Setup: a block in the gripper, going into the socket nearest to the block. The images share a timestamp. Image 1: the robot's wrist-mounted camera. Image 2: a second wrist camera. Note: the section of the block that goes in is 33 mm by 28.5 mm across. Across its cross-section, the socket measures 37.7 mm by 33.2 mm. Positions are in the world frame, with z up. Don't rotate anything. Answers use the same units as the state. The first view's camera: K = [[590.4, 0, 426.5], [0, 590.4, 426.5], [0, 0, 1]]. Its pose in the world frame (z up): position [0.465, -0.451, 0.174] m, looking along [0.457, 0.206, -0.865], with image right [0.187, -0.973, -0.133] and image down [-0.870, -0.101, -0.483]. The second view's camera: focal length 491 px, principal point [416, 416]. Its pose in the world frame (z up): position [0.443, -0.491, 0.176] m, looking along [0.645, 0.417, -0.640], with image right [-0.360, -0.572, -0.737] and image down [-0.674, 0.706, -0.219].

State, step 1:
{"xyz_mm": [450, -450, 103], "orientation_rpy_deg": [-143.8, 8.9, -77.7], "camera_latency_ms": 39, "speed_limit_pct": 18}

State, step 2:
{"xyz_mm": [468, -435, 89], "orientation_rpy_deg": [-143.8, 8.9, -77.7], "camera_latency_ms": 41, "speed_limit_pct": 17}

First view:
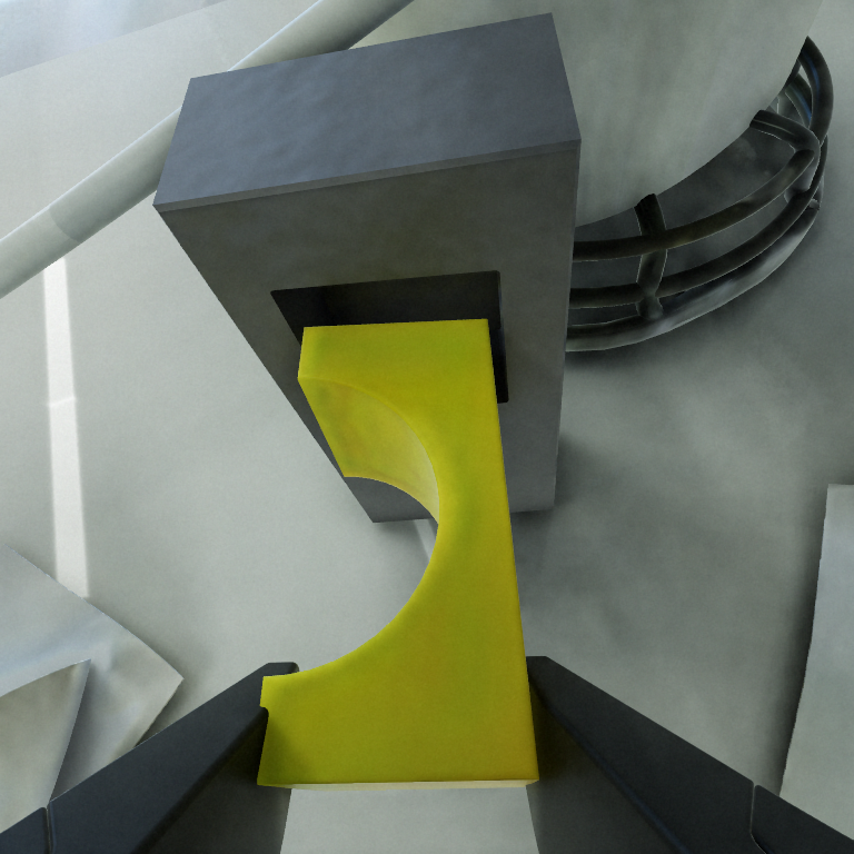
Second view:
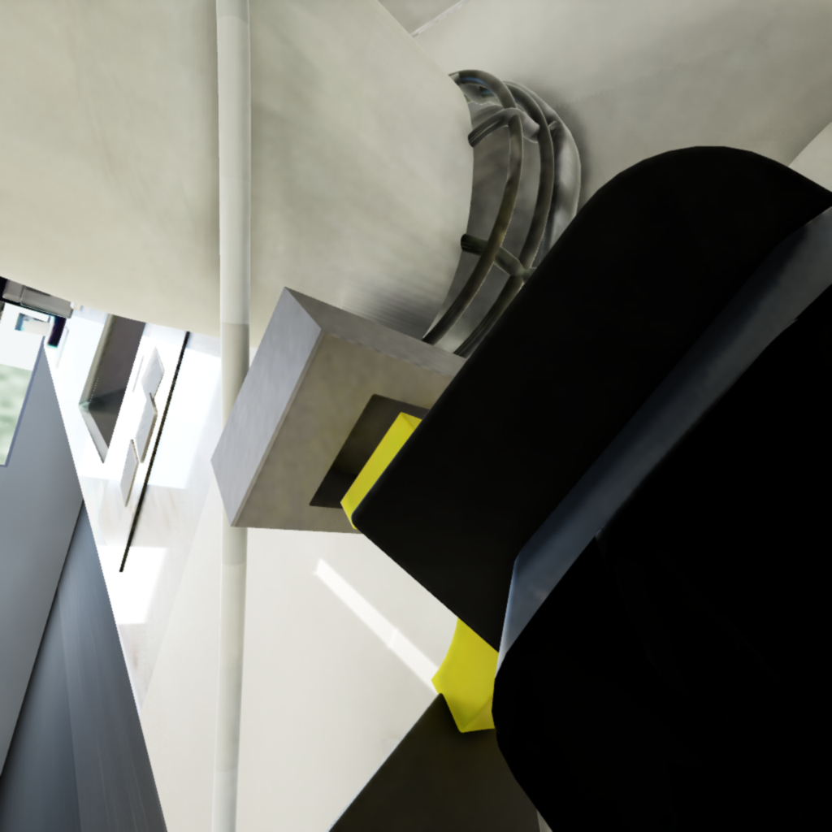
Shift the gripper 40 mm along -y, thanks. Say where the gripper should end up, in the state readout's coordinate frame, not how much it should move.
[468, -475, 89]
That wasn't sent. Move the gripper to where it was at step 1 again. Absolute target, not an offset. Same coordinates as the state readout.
[450, -450, 103]
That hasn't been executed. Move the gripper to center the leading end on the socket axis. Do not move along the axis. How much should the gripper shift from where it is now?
[0, -1, 6]
